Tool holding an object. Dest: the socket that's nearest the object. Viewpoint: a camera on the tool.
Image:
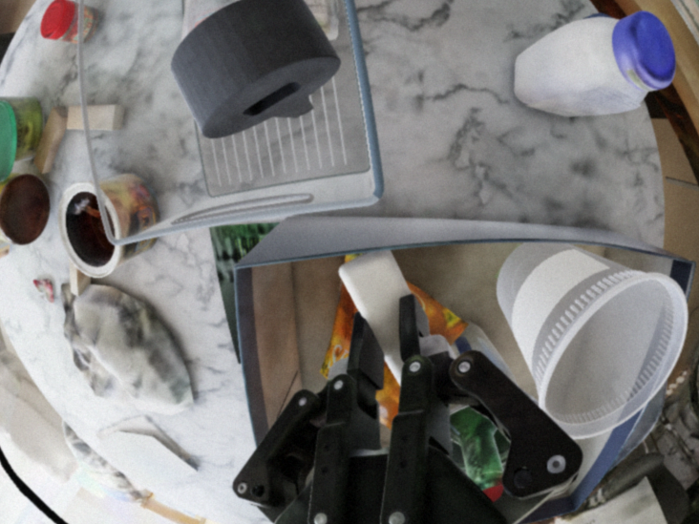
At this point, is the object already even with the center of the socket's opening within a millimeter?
no
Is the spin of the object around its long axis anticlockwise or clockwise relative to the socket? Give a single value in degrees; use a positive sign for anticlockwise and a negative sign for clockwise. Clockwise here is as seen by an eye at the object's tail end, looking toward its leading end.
-17
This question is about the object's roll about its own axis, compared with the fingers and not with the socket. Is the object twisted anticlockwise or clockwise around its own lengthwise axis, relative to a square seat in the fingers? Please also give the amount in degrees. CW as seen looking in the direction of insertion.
clockwise, 28 degrees
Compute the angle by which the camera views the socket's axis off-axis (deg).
75 degrees
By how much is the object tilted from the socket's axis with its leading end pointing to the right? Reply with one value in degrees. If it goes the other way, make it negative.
1
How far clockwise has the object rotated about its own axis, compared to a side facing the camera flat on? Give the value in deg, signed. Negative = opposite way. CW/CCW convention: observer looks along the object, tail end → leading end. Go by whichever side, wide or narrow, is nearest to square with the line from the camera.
7
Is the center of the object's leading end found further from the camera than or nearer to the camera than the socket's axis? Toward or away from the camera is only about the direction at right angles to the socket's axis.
nearer
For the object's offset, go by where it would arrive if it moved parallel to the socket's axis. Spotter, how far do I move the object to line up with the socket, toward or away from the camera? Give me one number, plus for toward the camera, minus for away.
-18.7 mm
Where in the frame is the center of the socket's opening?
(272, 99)
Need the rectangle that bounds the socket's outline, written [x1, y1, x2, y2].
[240, 80, 302, 116]
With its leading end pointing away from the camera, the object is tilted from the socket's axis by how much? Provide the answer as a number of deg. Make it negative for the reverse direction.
4
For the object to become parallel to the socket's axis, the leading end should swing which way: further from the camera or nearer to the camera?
nearer
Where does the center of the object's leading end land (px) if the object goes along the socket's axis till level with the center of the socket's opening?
(269, 89)
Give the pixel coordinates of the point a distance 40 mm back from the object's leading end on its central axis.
(395, 324)
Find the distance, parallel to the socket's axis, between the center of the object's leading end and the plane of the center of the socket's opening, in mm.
90.2 mm
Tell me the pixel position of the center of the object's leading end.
(361, 256)
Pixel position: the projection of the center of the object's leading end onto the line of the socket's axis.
(354, 248)
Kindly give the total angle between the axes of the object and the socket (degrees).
4 degrees
